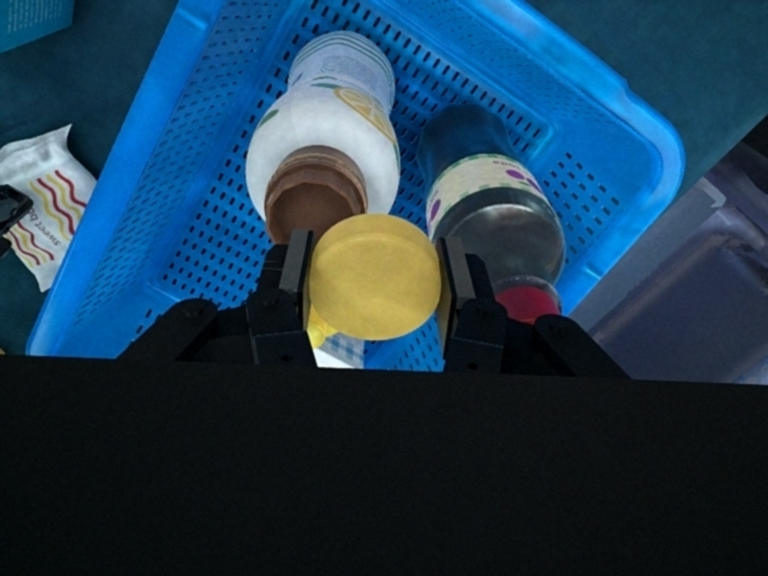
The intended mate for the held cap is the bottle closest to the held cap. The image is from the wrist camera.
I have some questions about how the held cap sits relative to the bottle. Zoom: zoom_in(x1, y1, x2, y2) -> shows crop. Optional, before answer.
zoom_in(150, 0, 530, 380)
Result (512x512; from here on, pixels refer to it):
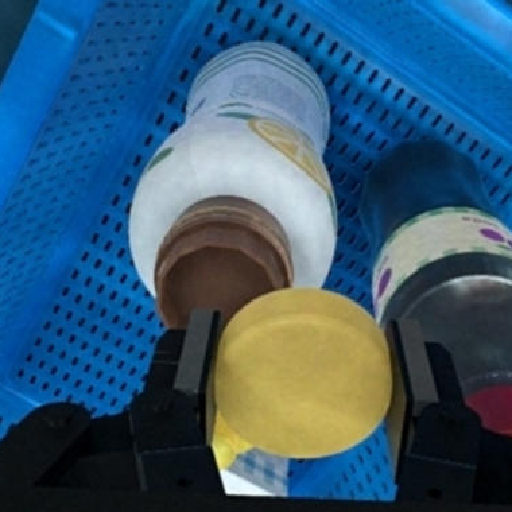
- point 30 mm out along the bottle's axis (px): (207, 353)
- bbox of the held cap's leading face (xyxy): [218, 285, 389, 425]
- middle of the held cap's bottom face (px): (303, 359)
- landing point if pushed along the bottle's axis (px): (304, 300)
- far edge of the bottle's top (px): (213, 357)
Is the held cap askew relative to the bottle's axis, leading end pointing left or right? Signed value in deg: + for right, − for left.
-1
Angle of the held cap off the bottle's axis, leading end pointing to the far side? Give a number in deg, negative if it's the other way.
-7
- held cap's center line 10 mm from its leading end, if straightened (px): (303, 380)
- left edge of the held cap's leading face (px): (218, 349)
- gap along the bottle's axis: 33 mm
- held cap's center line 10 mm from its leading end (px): (303, 384)
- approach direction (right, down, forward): [0.00, -0.50, 0.86]
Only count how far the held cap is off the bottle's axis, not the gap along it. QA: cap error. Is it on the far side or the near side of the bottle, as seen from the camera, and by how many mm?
Near side, 3 mm
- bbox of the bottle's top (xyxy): [154, 240, 282, 357]
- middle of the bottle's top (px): (218, 301)
